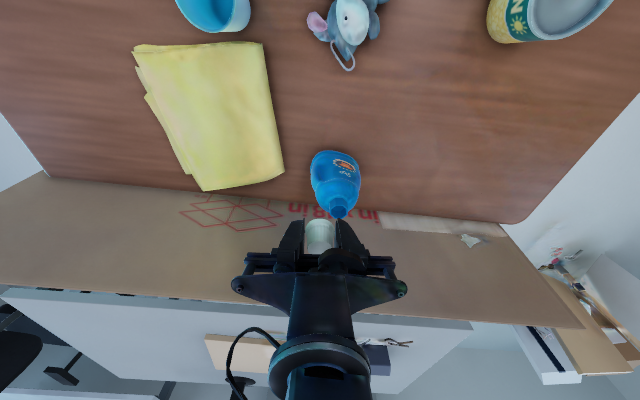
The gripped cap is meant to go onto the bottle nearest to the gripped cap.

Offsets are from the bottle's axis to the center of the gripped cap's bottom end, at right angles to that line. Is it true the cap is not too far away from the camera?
Yes
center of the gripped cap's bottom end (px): (319, 228)
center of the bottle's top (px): (338, 211)
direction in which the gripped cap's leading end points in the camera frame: [0.01, -0.58, 0.81]
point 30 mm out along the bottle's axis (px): (340, 231)
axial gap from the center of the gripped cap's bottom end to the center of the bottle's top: 36.0 mm
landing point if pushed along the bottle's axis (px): (320, 205)
